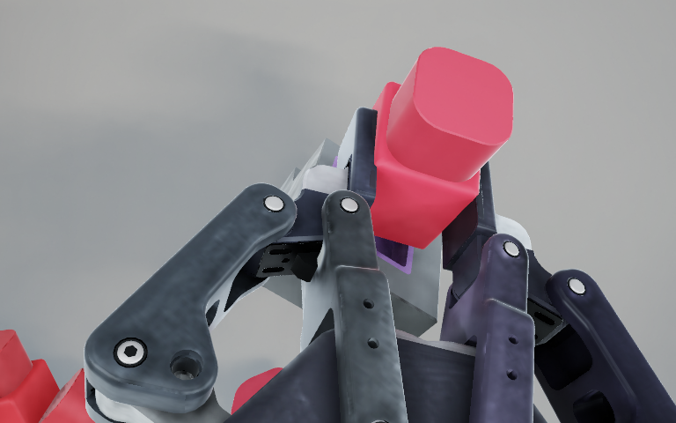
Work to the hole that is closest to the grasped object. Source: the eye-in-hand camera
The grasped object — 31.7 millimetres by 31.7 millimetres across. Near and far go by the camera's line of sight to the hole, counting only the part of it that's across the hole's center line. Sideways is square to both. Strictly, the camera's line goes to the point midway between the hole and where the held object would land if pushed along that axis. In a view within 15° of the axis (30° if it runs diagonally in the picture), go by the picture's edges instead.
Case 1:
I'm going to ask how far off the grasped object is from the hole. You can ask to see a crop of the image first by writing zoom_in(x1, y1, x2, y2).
zoom_in(270, 10, 600, 340)
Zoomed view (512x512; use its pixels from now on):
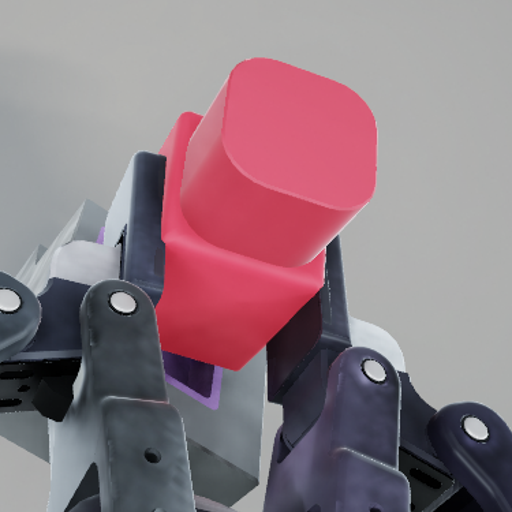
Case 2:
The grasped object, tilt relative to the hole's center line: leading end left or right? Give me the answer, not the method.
right
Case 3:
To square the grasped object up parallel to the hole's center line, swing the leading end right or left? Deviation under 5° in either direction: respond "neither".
neither
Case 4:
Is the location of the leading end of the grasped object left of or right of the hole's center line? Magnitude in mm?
right, 0.3 mm
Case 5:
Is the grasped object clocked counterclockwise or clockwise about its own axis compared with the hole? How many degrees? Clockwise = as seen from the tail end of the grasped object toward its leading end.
counterclockwise, 10°
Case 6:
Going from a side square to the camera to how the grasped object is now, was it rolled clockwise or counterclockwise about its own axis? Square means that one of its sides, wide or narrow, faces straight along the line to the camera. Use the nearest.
counterclockwise
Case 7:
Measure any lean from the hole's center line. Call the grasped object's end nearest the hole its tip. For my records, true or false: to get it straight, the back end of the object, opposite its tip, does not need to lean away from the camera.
False
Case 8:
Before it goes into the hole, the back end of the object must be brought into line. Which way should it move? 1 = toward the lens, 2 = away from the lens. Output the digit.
2
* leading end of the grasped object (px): (180,290)
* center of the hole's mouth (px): (157,313)
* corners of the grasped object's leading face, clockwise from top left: (123,211), (252,251), (240,373), (100,332)
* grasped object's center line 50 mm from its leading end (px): (283,156)
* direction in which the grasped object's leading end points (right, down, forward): [-0.29, 0.44, 0.85]
